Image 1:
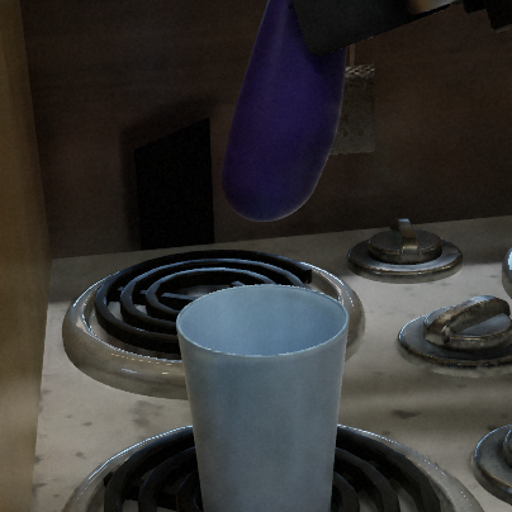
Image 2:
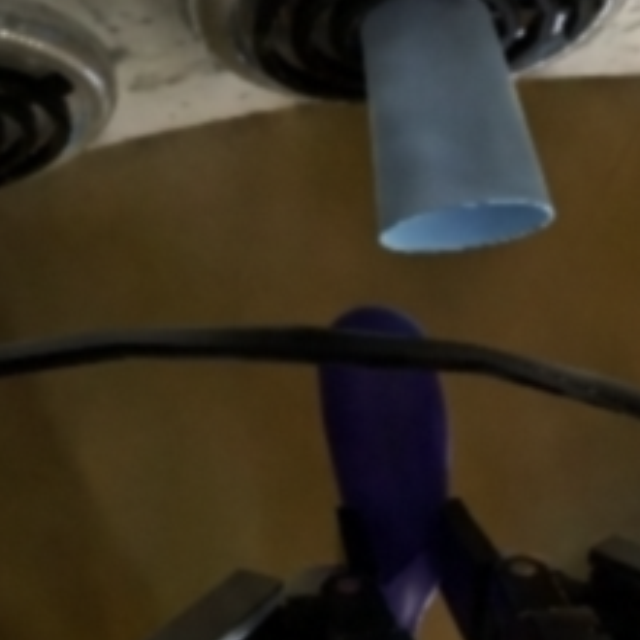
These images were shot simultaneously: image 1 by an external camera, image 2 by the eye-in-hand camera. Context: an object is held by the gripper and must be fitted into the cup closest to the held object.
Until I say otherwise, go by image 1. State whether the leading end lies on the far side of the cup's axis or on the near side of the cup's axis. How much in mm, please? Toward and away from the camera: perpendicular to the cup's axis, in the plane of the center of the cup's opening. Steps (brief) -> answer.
Image 1: leading end at [255, 218], cup at [261, 318]
Image 2: leading end at [365, 309], cup at [467, 228]
Let g be the gap along the axis, d the offset away from image 1's camera, and s the offset to the right in image 1
s ≈ -0.9 mm
In image 1 it looks 30.2 mm out along the axis: 0.91 g + 0.42 d = 30.2
In image 2 it looks -29.9 mm across the axis (right is positive): -0.96 d + 0.28 s = -29.9
Solving: g = 18.9 mm, d = 30.9 mm
Answer: far side, 30.9 mm
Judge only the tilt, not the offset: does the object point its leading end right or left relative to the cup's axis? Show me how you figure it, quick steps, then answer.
Leading end at [255, 218]
50 mm back along its center line: [295, 52]
If it were straight, that would be at [250, 51]
The difference has a component of 44.8 px right
At about 3.65 px/mm, that's 44.8 / 3.65 = 12.3 mm
Its tail end leans asin(12.3 / 50) = 14° that way, so its leading end points left
Answer: left
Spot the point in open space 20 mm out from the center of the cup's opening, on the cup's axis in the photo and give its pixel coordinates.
[259, 252]
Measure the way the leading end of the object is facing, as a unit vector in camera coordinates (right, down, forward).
[-0.13, 0.88, 0.46]
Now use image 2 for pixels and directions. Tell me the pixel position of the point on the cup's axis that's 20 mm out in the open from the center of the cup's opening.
[478, 300]
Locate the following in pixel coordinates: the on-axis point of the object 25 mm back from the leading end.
[379, 399]
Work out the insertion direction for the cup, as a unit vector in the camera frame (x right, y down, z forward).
[-0.13, -0.99, -0.02]
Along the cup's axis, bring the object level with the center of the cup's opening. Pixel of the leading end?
[355, 240]
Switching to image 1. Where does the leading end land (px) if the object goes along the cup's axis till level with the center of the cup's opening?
[257, 276]
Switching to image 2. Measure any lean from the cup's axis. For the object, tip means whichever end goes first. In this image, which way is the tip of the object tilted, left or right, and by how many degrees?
Left, 2 degrees
